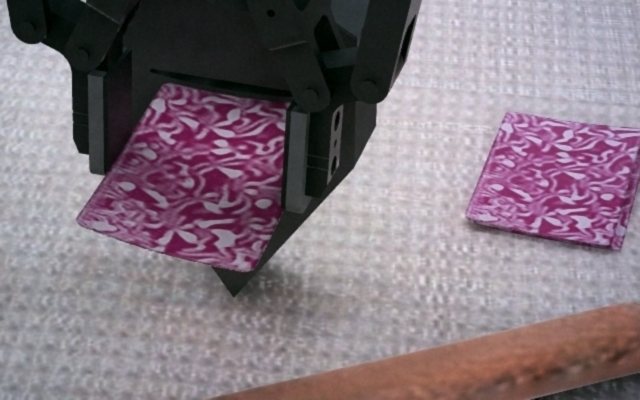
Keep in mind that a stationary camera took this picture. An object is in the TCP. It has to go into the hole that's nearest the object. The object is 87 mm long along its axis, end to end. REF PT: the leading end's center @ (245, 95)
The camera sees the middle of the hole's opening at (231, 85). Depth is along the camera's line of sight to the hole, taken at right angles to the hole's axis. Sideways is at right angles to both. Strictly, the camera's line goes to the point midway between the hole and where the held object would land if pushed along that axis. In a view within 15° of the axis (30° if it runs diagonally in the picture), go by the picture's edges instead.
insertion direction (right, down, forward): [0.27, -0.51, 0.82]
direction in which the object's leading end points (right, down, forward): [0.26, -0.59, 0.76]
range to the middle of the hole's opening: 73.5 cm
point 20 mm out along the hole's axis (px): (212, 114)
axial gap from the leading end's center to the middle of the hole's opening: 3 mm
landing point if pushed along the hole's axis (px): (248, 90)
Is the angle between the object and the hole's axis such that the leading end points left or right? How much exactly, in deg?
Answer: left, 3°
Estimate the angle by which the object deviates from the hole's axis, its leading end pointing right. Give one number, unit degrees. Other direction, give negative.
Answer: -3
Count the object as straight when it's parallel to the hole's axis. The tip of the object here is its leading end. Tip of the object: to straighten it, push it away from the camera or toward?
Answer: Away
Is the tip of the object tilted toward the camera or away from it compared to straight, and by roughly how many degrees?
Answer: Toward the camera, 5°
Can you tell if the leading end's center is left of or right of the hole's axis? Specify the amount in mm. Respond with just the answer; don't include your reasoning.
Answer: right, 6 mm
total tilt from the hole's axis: 6°
